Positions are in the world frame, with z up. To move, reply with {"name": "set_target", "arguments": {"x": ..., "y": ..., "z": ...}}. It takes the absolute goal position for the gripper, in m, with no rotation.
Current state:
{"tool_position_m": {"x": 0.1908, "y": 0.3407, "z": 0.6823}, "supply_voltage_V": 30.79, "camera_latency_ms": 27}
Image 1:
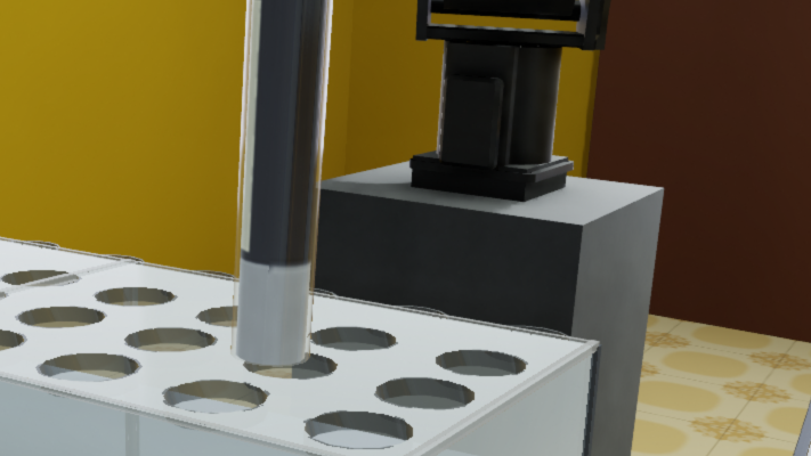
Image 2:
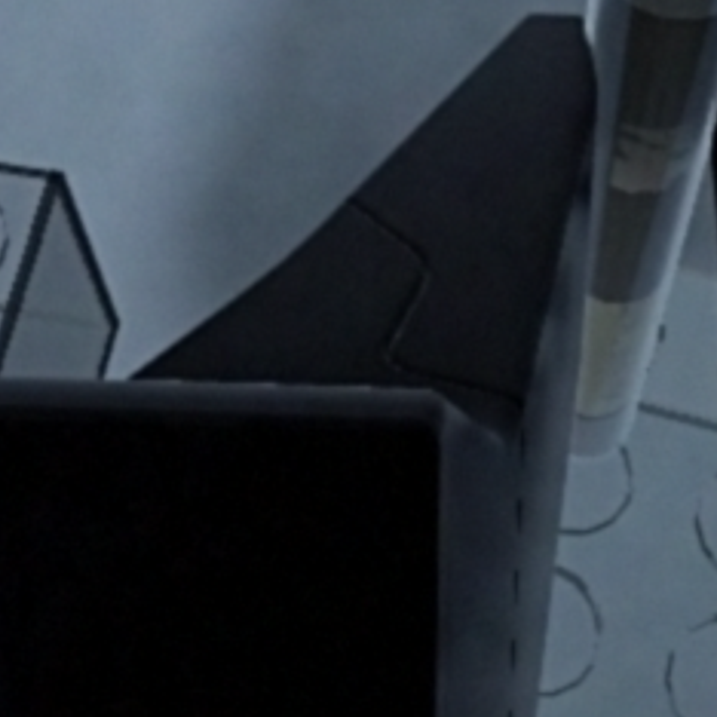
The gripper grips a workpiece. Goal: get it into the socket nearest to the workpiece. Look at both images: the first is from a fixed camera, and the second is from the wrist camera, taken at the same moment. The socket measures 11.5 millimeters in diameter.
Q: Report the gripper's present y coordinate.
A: 0.3407 m
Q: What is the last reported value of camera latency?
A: 27 ms
